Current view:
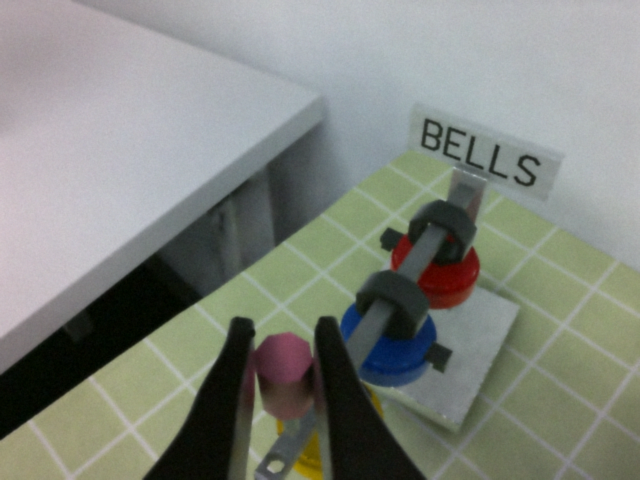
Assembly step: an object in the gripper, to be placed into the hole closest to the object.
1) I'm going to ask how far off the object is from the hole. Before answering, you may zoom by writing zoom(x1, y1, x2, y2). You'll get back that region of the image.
zoom(240, 360, 360, 480)
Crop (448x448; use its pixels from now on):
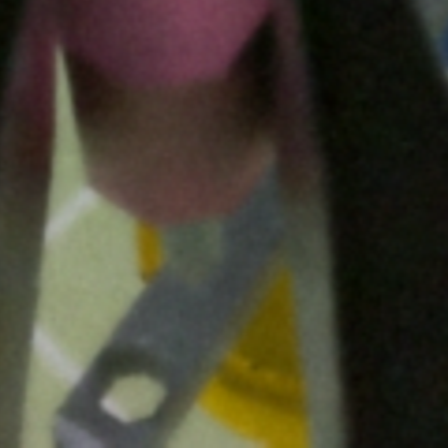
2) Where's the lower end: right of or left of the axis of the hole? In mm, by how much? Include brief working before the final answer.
Lower end at [194, 274], hole at [131, 383]
Gap along the axis ≈ 24.2 mm
Pushed straight in, it lands at [204, 381]
Its miss has a component of 72.8 px right
Scale that way ≈ 10.63 px/mm
Offset = 72.8 / 10.63 = 6.8 mm
Answer: Right, 6.8 mm
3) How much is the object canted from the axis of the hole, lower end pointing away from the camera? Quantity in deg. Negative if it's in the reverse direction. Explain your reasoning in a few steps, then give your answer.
Lower end at [194, 274]
30 mm back along its center line: [175, 109]
If it were straight, that would be at [178, 110]
The difference has a component of 1.5 px away from the camera
At about 11.94 px/mm, that's 1.5 / 11.94 = 0.1 mm
Its top leans asin(0.1 / 30) = 0° that way
Answer: 0
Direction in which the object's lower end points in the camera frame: [0.01, 0.66, 0.75]
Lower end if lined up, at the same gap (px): [114, 276]
